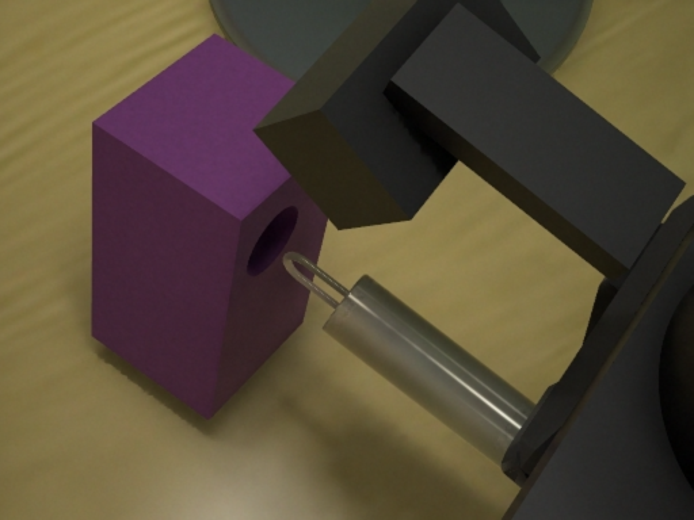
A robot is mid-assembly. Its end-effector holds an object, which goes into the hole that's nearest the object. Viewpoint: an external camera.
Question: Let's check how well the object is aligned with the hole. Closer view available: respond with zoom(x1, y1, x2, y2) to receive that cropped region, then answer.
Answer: zoom(240, 200, 530, 490)
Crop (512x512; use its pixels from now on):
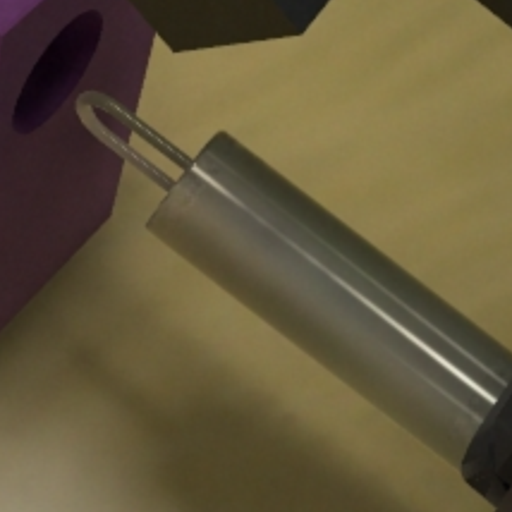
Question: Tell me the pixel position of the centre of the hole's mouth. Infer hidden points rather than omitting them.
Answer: (58, 72)
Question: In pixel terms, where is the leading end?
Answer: (77, 97)
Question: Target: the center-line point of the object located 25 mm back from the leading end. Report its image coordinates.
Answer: (219, 206)
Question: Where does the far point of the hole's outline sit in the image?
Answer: (76, 85)
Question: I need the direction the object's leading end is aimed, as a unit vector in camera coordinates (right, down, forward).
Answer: [-0.79, -0.61, 0.07]
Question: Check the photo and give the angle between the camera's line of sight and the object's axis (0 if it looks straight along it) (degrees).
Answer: 83.5 degrees
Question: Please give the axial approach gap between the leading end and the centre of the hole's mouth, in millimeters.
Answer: 4.7 mm
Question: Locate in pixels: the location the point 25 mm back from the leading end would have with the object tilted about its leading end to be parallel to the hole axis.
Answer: (223, 194)
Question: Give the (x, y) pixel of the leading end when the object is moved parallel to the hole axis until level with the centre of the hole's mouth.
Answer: (51, 79)
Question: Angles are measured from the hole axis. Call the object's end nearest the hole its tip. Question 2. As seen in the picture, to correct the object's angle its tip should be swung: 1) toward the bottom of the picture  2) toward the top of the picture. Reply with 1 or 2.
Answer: 1
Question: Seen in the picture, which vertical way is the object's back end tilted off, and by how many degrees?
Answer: Down, 3.9°
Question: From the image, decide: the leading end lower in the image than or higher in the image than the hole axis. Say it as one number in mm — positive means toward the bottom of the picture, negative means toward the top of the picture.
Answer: 1.4
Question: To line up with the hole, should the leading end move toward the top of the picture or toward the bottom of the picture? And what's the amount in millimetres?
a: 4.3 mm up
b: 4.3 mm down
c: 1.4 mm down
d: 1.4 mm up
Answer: d
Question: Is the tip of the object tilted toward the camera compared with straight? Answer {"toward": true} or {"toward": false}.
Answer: {"toward": true}
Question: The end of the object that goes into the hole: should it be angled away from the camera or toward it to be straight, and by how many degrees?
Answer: Away from the camera, 10.8°
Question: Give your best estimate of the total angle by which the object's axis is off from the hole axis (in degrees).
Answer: 11.4 degrees
